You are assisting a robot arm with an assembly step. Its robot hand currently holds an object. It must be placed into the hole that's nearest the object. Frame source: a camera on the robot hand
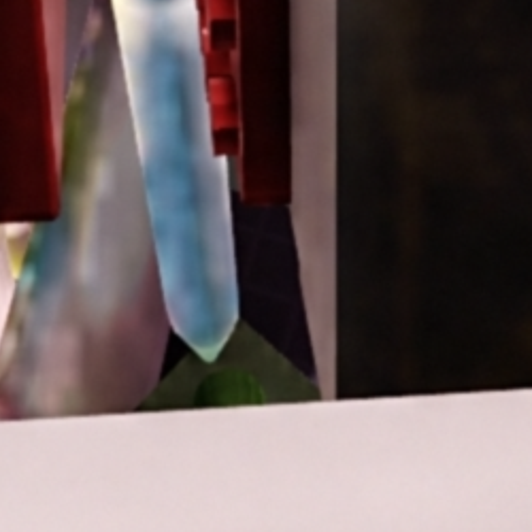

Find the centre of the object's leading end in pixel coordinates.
(209, 356)
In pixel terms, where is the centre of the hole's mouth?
(229, 405)
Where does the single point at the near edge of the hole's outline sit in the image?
(235, 443)
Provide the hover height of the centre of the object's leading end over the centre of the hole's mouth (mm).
7.1 mm
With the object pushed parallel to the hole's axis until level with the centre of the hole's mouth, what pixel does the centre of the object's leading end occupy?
(212, 375)
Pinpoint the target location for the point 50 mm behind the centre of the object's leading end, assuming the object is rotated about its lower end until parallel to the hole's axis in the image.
(181, 180)
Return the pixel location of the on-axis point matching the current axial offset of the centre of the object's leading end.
(227, 386)
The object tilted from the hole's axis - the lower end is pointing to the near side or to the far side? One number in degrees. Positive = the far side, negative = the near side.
-1
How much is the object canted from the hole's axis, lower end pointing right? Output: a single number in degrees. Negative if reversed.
-1
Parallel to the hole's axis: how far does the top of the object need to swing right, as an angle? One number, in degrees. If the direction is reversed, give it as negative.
-1
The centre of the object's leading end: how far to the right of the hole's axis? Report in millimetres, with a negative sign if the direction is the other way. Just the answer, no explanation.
-1.7
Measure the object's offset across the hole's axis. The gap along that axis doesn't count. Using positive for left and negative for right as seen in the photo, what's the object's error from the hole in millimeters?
+1.7 mm
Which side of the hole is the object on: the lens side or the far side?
the far side
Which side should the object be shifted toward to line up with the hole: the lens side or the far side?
the lens side
